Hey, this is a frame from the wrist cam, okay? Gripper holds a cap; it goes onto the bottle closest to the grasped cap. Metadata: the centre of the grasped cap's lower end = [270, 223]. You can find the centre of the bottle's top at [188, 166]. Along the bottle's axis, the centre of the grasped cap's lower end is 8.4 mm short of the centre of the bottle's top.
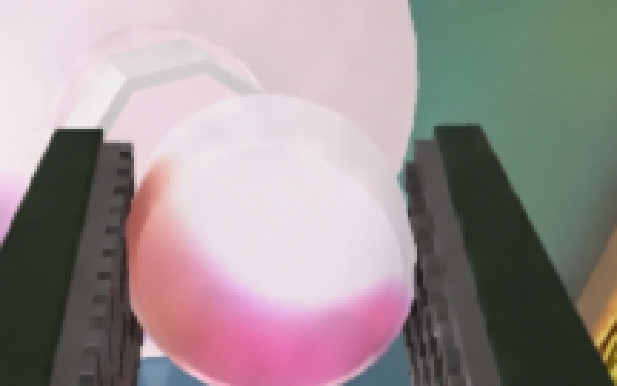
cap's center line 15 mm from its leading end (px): [271, 268]
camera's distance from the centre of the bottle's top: 17.2 cm
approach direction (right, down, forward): [-0.27, -0.30, 0.91]
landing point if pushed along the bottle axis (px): [251, 200]

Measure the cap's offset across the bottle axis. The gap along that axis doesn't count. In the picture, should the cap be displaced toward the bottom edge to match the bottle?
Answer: No

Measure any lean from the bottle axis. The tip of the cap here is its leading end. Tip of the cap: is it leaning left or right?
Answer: Right.

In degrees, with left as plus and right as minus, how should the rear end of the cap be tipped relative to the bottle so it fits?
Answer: -14.0°
